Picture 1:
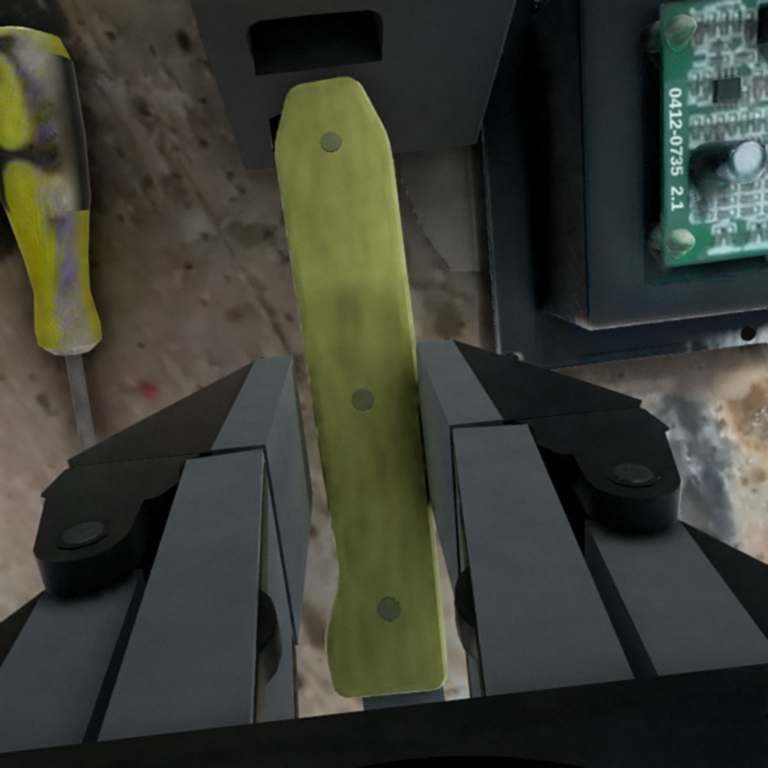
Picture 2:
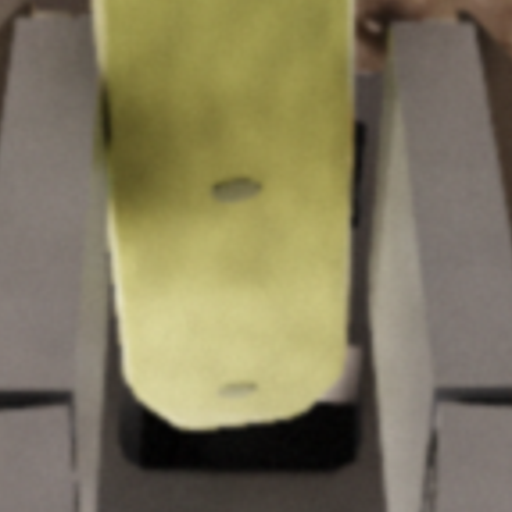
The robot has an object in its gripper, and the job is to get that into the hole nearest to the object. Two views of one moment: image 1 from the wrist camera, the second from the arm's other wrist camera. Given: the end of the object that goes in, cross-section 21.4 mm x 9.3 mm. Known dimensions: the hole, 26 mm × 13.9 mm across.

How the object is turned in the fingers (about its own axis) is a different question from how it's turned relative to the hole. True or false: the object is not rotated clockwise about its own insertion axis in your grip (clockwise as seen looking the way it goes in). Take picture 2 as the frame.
True
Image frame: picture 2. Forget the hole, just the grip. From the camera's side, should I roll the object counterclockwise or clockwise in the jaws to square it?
clockwise
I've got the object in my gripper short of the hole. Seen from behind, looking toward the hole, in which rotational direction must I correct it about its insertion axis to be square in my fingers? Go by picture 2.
Clockwise
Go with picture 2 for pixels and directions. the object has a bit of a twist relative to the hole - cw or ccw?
ccw
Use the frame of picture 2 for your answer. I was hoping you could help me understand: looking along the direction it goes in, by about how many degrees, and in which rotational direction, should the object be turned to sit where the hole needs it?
8° clockwise
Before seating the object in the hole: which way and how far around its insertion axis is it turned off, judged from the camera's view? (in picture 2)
counterclockwise 8°
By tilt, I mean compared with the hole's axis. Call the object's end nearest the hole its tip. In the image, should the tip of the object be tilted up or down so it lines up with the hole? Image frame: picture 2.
up
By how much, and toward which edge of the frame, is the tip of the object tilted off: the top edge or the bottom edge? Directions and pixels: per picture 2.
7° toward the bottom edge
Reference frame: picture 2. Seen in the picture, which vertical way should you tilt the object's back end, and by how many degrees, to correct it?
Down, 7°
